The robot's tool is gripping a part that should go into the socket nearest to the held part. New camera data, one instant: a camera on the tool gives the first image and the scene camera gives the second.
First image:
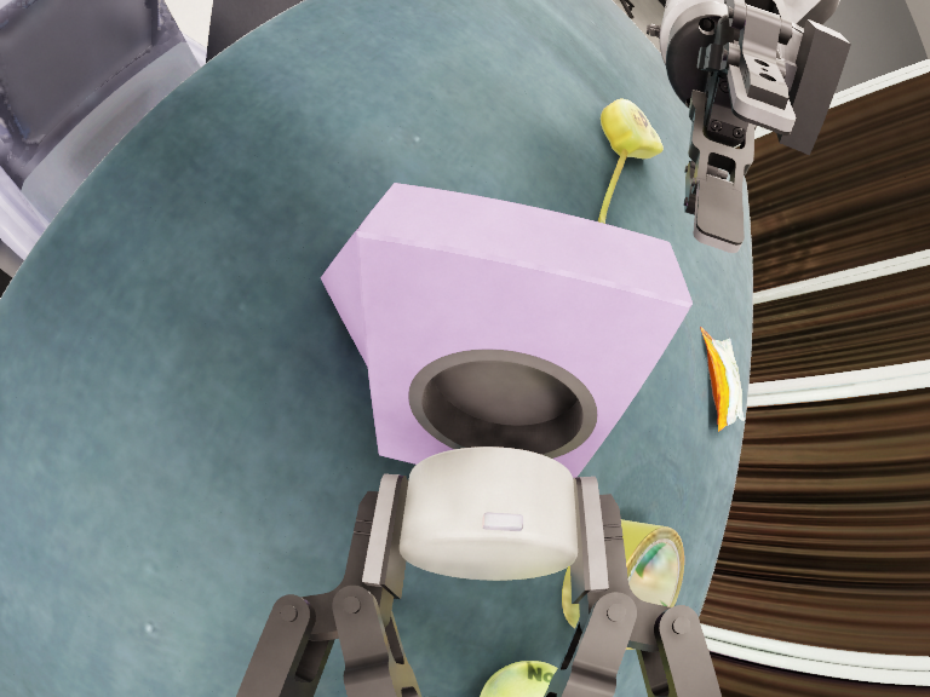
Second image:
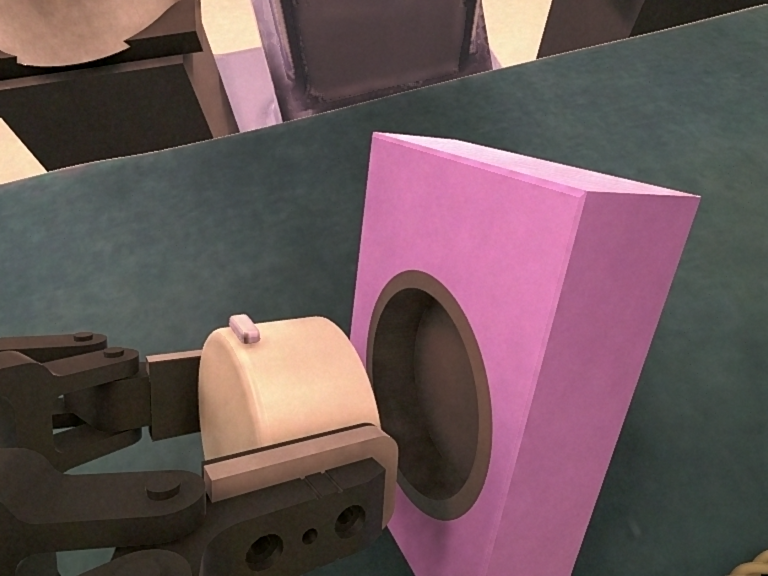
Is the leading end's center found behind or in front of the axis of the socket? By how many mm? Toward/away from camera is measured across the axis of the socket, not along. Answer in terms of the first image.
4.0 mm behind
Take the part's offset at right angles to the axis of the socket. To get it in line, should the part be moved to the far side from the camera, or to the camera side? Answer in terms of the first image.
To the camera side, 4.0 mm.
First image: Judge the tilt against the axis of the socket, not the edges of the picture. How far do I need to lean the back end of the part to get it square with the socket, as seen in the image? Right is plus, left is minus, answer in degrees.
-7°
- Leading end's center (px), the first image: (491, 486)
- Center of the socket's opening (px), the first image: (501, 416)
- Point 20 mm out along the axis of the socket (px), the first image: (493, 464)
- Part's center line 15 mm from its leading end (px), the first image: (489, 528)
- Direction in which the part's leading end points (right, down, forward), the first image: [0.06, -0.72, 0.69]
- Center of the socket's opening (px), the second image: (415, 390)
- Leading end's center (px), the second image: (328, 419)
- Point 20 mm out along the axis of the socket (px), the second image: (350, 401)
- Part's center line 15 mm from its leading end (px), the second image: (273, 432)
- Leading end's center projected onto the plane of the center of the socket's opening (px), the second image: (415, 404)
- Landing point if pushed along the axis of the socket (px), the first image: (501, 422)
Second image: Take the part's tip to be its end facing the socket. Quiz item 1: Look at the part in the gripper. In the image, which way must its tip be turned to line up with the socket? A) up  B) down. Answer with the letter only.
B
